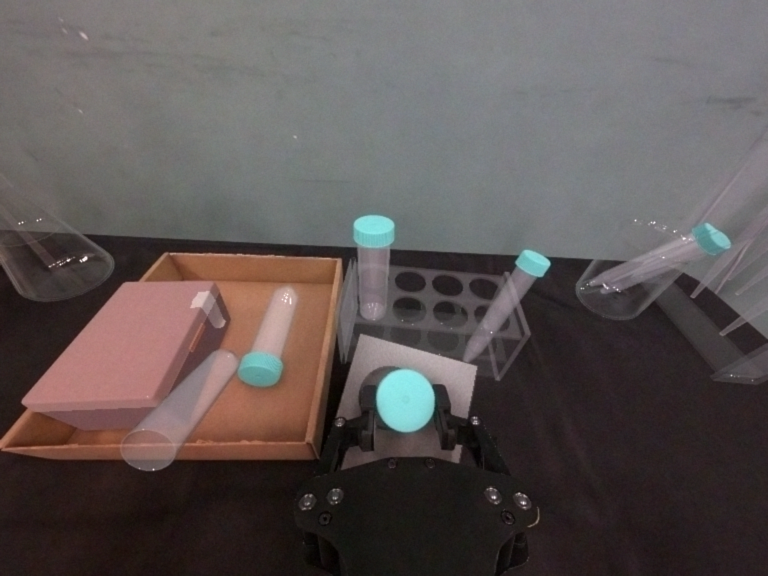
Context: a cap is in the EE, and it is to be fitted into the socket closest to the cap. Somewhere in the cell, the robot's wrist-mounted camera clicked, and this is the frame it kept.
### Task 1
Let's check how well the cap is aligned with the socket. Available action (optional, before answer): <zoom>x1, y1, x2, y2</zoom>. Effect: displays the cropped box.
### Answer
<zoom>330, 310, 470, 450</zoom>
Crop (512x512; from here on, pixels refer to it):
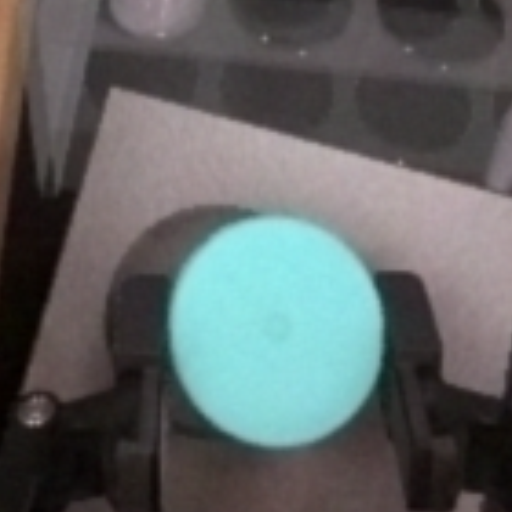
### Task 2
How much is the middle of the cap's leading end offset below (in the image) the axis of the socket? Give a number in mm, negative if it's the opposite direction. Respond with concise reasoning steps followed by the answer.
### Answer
Leading end at [271, 324], socket at [216, 319]
Gap along the axis ≈ 12.2 mm
Pushed straight in, it lands at [266, 313]
Its miss has a component of 6.5 px toward the top of the picture
Scale that way ≈ 5.89 px/mm
Offset = 6.5 / 5.89 = 1.1 mm
So: -1.1
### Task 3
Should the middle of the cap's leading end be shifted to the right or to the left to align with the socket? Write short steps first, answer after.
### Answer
Leading end at [271, 324], socket at [216, 319]
Gap along the axis ≈ 12.2 mm
Pushed straight in, it lands at [266, 313]
Its miss has a component of 50.1 px to the right
Scale that way ≈ 5.56 px/mm
Offset = 50.1 / 5.56 = 9.0 mm
So: left
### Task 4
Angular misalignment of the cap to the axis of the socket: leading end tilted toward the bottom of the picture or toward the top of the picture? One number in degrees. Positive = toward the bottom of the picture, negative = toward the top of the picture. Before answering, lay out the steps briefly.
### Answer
Leading end at [271, 324]
10 mm back along its center line: [275, 327]
If it were straight, that would be at [277, 335]
The difference has a component of 8.3 px toward the top of the picture
At about 6.68 px/mm, that's 8.3 / 6.68 = 1.2 mm
Its back end leans asin(1.2 / 10) = 7° that way, so its leading end points toward the bottom of the picture
So: 7
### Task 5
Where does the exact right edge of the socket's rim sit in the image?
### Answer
[327, 319]
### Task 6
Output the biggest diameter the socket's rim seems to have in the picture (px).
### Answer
237 px
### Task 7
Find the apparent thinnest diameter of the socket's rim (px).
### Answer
222 px
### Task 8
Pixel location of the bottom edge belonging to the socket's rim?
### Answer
[216, 441]
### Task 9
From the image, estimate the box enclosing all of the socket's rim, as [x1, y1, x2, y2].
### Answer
[104, 204, 327, 441]
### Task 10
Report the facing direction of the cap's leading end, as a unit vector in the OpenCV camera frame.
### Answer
[0.01, 0.33, 0.94]
